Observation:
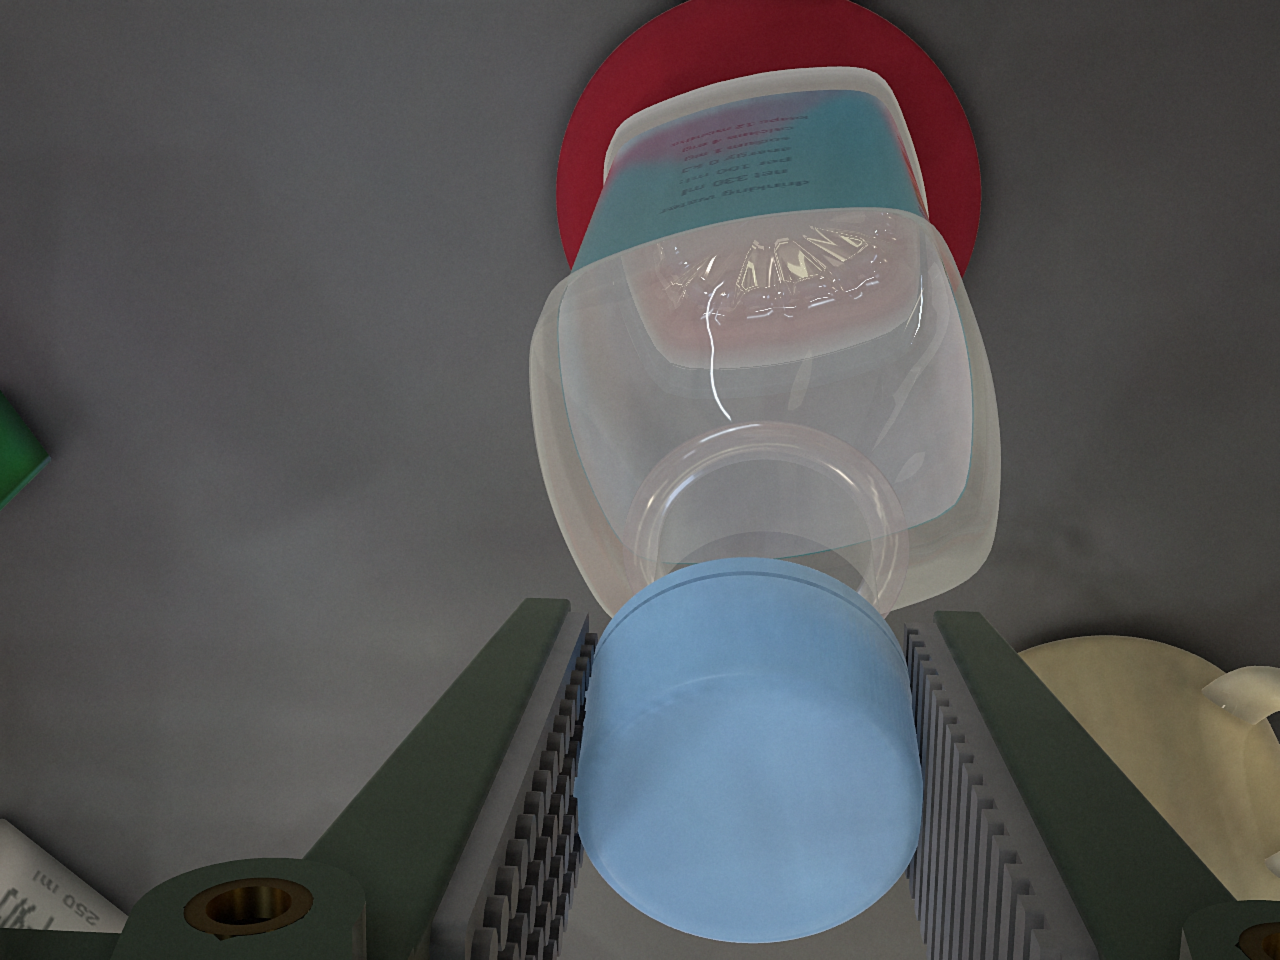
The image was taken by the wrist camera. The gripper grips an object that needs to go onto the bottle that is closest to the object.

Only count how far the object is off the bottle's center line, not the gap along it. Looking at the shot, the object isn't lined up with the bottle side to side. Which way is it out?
Left
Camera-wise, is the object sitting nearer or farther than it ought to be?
nearer
